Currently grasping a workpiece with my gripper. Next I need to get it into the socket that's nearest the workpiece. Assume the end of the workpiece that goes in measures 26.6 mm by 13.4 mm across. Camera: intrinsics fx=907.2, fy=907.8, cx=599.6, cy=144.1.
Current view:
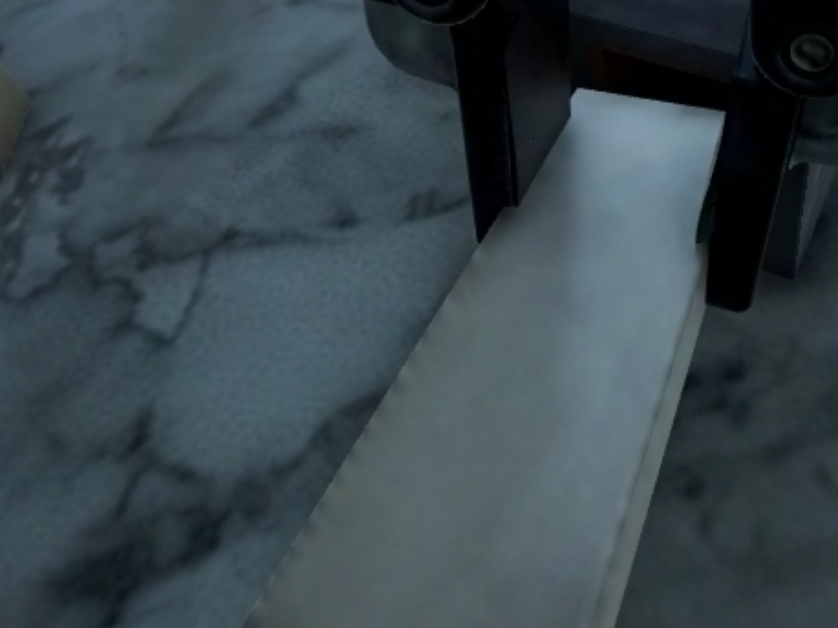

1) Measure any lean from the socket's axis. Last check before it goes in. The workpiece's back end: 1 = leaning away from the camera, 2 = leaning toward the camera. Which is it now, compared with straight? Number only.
2

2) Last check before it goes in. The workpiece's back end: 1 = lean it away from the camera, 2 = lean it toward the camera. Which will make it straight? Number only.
1

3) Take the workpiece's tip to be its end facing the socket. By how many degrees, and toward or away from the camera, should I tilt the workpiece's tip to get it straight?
19 degrees, toward the camera.

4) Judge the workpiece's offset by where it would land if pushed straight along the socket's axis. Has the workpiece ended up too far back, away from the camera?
No

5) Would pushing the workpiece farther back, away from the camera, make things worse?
No

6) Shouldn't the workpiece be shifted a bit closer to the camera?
No

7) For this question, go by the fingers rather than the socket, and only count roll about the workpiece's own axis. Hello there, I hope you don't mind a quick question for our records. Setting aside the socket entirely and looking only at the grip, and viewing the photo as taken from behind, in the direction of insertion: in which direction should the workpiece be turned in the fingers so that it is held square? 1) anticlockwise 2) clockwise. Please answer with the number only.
2

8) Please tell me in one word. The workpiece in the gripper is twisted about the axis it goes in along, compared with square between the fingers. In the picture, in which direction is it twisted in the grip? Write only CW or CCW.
CCW

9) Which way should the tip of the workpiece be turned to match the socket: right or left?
Right

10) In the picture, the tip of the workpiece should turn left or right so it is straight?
right
